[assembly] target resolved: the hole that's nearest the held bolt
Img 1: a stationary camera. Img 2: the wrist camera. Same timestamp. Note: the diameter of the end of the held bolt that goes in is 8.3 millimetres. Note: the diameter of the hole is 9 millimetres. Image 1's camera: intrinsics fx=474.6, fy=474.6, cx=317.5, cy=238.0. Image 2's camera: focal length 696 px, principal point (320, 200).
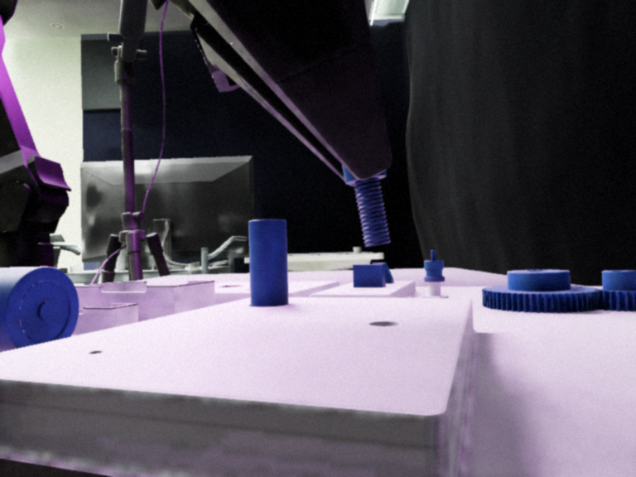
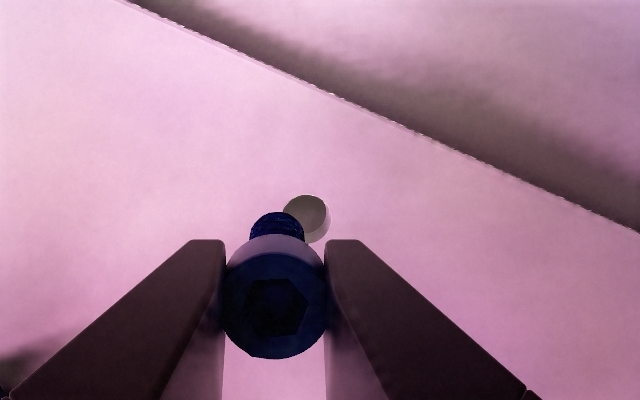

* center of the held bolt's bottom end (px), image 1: (377, 244)
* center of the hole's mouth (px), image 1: (384, 323)
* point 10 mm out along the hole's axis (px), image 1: (383, 289)
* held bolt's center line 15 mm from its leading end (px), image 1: (369, 197)
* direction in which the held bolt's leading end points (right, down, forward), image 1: [0.17, 0.99, -0.02]
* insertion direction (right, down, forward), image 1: [0.03, 1.00, -0.03]
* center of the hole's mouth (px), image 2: (306, 219)
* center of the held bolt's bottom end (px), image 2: (277, 237)
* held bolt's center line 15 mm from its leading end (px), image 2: (275, 268)
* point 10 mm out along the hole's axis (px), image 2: (307, 225)
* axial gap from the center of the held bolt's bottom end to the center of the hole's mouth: 23.5 mm
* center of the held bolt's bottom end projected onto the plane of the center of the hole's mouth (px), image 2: (279, 220)
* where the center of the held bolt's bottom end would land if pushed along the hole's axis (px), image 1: (380, 321)

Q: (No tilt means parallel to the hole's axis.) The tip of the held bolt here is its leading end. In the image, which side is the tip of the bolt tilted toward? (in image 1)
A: Right

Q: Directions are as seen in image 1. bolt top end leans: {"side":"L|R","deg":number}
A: {"side":"L","deg":8}

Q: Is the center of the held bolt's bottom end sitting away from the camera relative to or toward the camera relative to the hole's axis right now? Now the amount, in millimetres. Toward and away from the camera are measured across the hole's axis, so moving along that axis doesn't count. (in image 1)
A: 4.8 mm away

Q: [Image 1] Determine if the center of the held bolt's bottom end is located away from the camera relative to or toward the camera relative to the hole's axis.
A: away

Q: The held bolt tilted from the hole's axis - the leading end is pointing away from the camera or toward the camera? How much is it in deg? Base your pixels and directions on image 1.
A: 1 degree away

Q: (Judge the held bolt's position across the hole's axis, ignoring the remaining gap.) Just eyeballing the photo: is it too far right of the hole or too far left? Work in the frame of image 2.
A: It's too far left.
